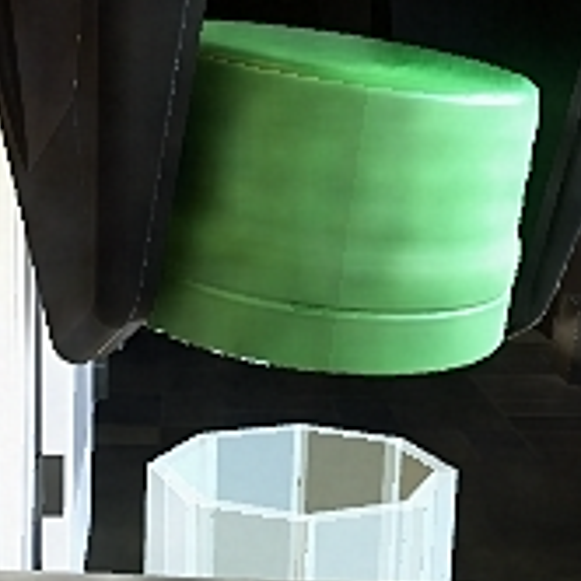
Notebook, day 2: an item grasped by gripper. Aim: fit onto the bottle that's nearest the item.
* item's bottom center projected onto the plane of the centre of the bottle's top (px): [302, 468]
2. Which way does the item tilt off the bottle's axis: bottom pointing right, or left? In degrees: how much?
left, 5°
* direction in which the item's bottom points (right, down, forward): [-0.15, 0.95, 0.27]
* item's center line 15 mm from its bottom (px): [341, 76]
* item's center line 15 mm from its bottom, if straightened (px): [319, 72]
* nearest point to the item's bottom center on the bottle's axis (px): [311, 304]
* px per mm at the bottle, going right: 14.9
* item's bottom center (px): [309, 304]
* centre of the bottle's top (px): [304, 467]
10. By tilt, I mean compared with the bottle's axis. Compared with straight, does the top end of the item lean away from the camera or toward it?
toward
